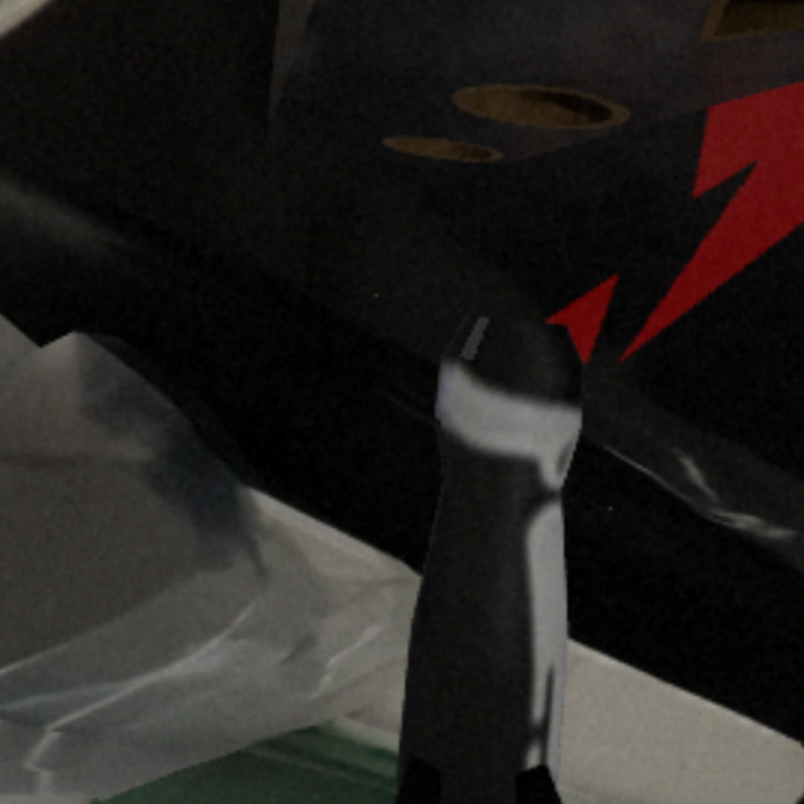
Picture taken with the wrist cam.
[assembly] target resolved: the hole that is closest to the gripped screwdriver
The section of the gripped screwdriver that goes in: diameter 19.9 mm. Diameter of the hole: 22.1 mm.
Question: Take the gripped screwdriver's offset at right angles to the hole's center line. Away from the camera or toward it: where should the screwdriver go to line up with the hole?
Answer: Away from it
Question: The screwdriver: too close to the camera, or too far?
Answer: Too close
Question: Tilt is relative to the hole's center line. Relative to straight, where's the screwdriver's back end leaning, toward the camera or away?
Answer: It's leaning toward the camera.
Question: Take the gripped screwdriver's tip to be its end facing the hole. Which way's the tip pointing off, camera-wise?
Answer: Away from the camera.
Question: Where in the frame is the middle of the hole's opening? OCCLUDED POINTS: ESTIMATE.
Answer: x=540, y=109
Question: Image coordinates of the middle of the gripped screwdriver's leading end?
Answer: x=516, y=320
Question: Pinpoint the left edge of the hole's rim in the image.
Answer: x=467, y=101
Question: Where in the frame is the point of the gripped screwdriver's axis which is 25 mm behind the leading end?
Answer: x=500, y=505
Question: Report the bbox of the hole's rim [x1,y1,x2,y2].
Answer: [467, 89, 613, 125]
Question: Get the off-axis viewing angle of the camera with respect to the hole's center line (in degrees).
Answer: 77
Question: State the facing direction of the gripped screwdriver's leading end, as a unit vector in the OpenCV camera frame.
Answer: [0.09, -0.99, 0.12]
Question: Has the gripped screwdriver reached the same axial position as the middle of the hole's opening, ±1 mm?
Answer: no
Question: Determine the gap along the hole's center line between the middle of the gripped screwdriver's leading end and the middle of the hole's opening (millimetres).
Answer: 31.8
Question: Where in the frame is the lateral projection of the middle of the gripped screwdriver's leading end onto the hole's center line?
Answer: x=518, y=316
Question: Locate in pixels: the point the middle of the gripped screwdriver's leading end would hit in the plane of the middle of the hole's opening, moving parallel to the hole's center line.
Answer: x=540, y=94
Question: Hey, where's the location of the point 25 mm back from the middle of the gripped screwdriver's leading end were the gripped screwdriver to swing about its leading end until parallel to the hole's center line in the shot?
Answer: x=497, y=500
